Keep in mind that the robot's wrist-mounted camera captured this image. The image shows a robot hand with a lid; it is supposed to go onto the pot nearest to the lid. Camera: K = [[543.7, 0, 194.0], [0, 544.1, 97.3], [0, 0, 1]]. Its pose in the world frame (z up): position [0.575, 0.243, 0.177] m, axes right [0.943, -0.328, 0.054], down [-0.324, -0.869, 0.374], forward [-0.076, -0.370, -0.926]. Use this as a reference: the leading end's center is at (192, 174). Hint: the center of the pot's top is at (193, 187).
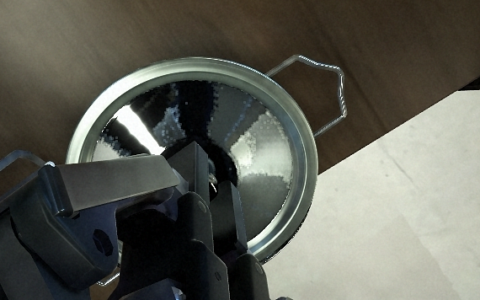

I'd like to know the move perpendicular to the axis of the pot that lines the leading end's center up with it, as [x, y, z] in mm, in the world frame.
[-1.9, -6.1, 0.0]
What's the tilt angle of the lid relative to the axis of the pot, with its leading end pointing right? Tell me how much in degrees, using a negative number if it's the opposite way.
-1
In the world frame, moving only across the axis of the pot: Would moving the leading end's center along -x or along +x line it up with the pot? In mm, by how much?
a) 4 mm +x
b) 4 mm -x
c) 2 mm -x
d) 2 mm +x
c
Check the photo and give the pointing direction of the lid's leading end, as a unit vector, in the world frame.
[-0.01, 0.00, -1.00]
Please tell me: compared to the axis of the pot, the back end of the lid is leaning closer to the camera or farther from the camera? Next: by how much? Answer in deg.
0 deg
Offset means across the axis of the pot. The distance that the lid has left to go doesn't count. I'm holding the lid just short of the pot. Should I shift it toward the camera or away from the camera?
I should shift it away from the camera.
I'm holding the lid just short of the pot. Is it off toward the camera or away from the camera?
It's off toward the camera.
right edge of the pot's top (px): (316, 175)
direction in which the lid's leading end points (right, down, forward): [-0.07, -0.37, 0.93]
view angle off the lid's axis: 30 deg
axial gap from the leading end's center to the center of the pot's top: 1 mm
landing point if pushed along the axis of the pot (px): (192, 173)
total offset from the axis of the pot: 6 mm
